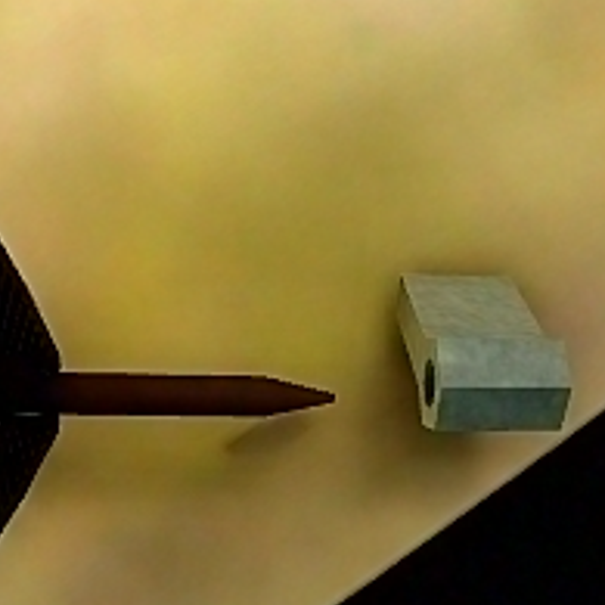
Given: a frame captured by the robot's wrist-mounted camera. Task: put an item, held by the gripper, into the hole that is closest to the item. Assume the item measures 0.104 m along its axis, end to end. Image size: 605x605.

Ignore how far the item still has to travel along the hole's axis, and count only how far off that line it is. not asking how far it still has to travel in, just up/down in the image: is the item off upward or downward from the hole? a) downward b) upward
a
